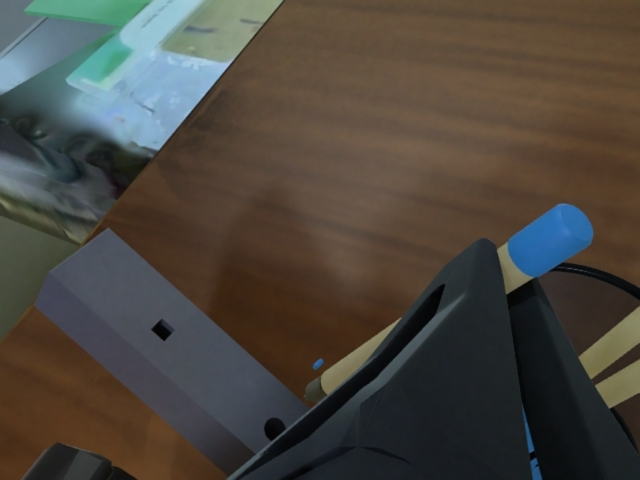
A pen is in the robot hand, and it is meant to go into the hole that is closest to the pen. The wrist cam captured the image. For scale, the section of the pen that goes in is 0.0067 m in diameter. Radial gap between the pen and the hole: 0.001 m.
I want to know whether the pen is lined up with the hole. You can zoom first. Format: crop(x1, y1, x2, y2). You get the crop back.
crop(250, 330, 400, 480)
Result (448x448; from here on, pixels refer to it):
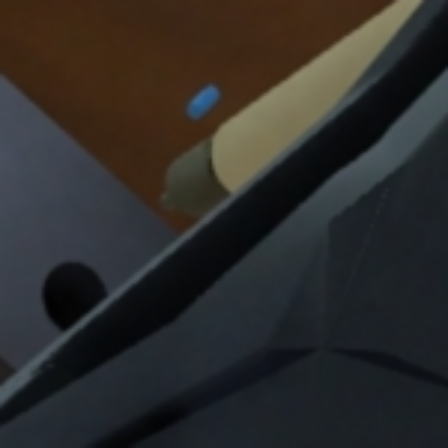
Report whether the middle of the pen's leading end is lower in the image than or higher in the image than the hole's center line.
higher
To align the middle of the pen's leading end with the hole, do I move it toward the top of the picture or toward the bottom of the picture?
down
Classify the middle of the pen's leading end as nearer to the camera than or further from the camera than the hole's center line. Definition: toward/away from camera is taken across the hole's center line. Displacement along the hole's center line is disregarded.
further
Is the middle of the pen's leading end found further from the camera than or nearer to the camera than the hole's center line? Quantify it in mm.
further, 3.9 mm
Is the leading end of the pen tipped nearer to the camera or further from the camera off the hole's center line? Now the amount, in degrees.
further, 6 degrees
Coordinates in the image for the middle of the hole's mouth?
(75, 298)
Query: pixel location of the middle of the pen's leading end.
(164, 204)
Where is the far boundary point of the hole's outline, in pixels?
(102, 281)
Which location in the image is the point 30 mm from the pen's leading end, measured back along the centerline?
(295, 117)
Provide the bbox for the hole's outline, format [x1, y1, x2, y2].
[42, 261, 108, 336]
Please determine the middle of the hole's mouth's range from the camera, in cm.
21.8 cm
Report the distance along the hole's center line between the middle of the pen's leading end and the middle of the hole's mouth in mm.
18.7 mm
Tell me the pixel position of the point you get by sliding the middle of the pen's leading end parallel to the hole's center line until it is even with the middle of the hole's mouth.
(84, 256)
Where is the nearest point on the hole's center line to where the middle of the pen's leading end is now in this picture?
(156, 248)
